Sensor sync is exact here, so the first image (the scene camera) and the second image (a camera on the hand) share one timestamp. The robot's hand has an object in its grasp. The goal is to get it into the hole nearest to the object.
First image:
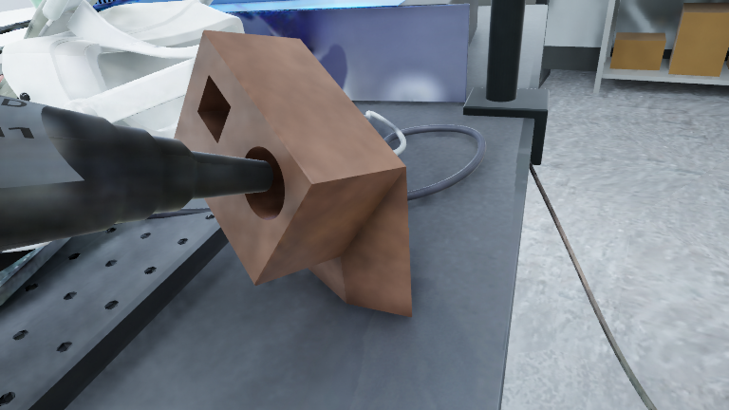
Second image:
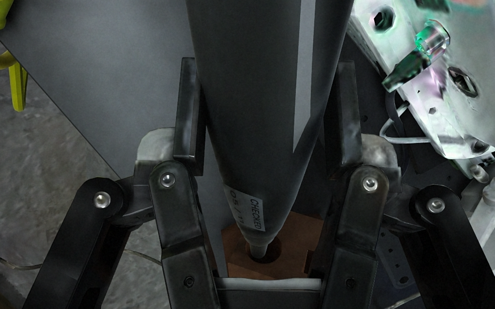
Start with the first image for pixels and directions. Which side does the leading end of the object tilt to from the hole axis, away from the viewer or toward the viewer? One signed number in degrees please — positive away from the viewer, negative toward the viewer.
5
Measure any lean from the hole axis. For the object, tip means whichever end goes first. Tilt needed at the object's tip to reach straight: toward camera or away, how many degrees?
Toward, 5°
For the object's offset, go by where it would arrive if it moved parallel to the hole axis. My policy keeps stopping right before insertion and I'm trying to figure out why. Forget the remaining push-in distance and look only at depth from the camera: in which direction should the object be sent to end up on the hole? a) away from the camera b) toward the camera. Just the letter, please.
a
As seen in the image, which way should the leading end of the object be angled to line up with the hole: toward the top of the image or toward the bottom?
top
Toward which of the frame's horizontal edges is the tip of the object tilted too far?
Toward the bottom edge
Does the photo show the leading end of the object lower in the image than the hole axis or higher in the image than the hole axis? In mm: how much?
higher, 2 mm
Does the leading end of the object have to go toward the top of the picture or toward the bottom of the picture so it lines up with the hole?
down
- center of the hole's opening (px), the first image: [262, 183]
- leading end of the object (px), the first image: [263, 176]
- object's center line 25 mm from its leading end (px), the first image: [191, 175]
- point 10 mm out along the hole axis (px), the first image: [236, 188]
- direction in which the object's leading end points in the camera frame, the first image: [0.65, -0.04, 0.76]
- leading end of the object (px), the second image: [258, 251]
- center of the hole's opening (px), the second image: [263, 247]
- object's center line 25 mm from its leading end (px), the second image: [258, 234]
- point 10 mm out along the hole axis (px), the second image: [264, 238]
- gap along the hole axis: 3 mm
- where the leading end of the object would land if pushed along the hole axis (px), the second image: [258, 253]
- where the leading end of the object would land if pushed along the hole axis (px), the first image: [270, 175]
